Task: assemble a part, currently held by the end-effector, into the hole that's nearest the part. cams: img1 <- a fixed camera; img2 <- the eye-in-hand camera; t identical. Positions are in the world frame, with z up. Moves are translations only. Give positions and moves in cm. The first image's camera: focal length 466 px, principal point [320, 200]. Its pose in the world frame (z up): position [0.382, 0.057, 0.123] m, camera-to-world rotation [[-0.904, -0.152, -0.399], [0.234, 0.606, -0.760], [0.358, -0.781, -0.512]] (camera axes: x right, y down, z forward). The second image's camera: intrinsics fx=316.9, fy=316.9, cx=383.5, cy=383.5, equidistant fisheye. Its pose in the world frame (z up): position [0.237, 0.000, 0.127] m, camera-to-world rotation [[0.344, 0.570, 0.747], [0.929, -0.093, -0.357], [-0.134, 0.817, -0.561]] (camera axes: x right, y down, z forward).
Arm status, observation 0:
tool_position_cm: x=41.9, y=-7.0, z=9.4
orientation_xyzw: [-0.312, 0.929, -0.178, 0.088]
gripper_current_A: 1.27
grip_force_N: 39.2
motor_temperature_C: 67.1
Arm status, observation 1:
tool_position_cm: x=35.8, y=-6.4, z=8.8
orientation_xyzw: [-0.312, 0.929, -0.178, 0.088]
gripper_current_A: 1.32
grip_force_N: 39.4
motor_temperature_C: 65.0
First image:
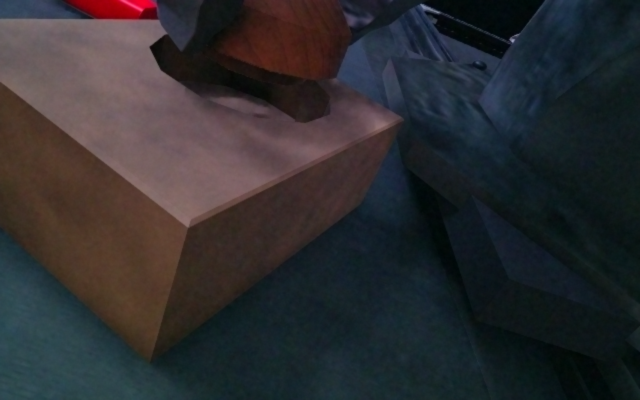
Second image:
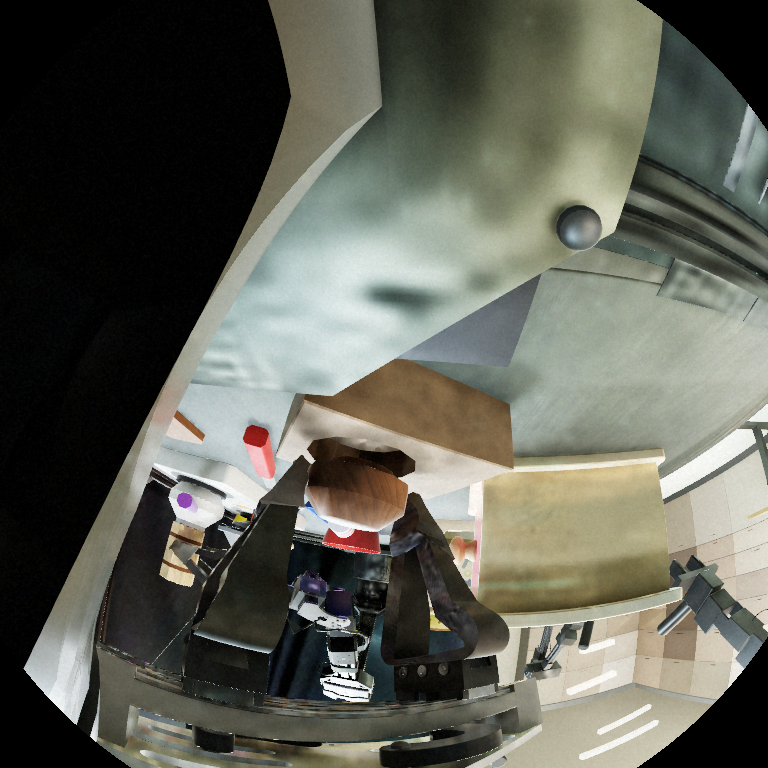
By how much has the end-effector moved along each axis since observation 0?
x=-6.1, y=0.6, z=-0.6
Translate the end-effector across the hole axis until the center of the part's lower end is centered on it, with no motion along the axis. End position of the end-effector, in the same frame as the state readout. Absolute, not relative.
x=35.8, y=-6.5, z=8.8
